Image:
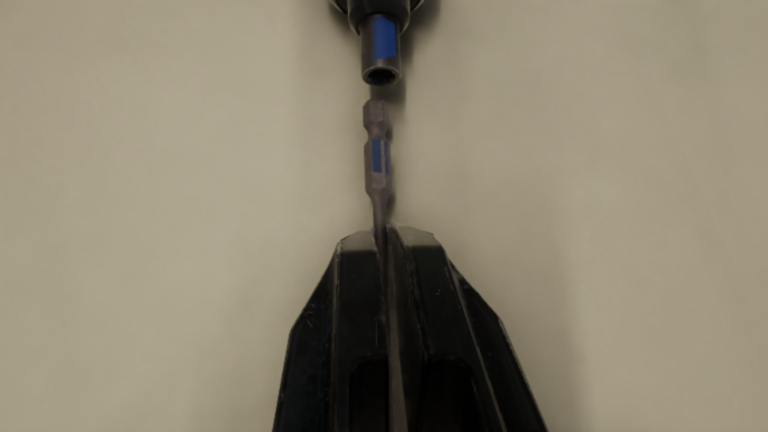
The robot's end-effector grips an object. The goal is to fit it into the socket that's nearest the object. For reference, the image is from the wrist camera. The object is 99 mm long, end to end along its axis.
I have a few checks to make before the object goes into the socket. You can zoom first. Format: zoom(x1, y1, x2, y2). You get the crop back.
zoom(280, 10, 480, 210)
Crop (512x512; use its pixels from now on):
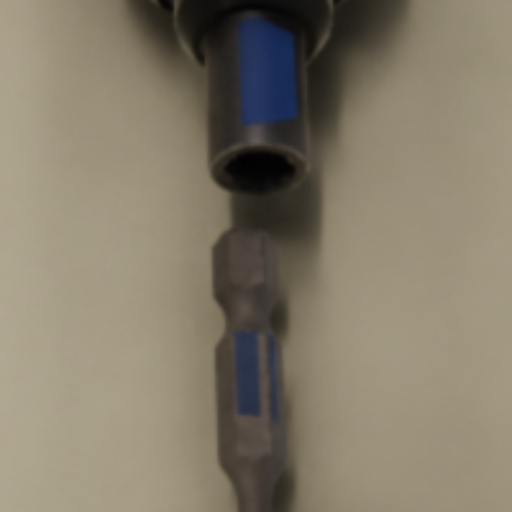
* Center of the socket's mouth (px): (259,171)
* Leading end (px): (244,238)
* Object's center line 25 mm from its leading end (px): (252,459)
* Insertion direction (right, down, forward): [-0.03, -0.98, 0.21]
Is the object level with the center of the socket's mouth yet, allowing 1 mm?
No
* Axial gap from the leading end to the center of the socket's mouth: 0.30 cm
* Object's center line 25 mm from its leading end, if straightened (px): (251,462)
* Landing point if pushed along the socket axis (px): (243,213)
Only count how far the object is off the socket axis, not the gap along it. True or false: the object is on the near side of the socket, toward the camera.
False
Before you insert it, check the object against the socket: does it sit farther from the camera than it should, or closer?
Farther
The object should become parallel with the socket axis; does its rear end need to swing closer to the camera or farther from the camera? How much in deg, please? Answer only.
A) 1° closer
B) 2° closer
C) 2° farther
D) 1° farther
C
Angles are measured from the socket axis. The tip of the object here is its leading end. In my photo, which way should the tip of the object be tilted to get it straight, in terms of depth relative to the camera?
Toward the camera
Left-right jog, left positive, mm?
-1.8 mm
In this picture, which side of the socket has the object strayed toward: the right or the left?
It has strayed toward the left.
